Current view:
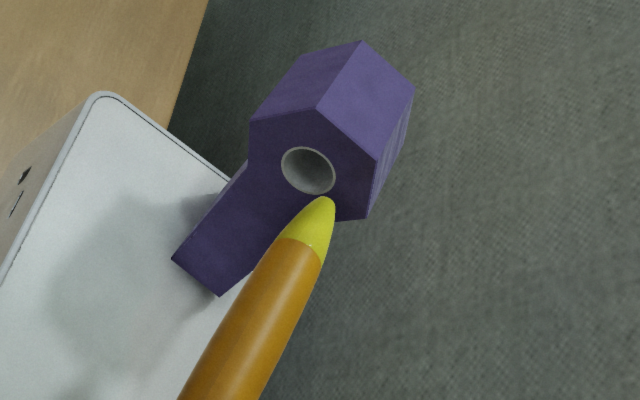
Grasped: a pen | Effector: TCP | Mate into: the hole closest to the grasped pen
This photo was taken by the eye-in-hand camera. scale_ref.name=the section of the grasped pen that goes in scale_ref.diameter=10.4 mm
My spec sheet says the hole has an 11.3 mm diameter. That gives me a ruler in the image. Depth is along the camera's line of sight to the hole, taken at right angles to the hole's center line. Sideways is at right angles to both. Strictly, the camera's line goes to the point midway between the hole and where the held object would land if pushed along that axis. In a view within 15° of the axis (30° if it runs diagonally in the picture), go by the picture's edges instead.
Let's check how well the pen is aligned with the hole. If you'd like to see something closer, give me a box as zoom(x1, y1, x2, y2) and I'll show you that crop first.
zoom(180, 30, 440, 290)
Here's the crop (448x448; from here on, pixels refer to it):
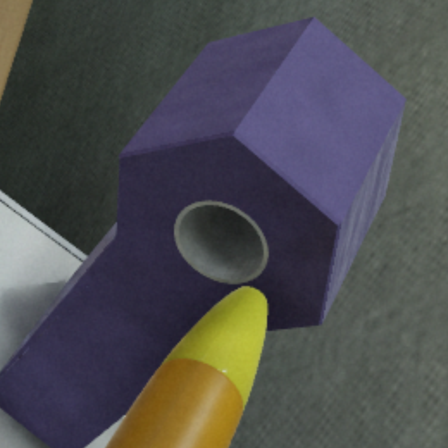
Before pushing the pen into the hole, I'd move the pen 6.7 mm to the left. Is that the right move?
Not yet. Swing the pen's tail end 5 deg nearer to the camera, pivoting on its leading end. Then make that move, and slide it straight in.
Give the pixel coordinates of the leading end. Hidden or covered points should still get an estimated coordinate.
[251, 298]
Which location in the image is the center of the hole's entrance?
[220, 243]
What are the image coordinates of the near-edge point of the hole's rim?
[237, 213]
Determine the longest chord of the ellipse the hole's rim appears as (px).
91 px
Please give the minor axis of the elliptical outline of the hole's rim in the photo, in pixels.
67 px
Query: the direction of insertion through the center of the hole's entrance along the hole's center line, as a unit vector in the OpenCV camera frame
[0.35, -0.60, 0.72]
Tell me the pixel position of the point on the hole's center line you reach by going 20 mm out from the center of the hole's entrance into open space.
[157, 343]
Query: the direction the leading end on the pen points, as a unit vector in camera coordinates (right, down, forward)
[0.37, -0.66, 0.65]
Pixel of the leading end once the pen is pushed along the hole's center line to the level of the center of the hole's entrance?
[268, 268]
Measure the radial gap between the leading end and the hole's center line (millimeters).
6.7 mm
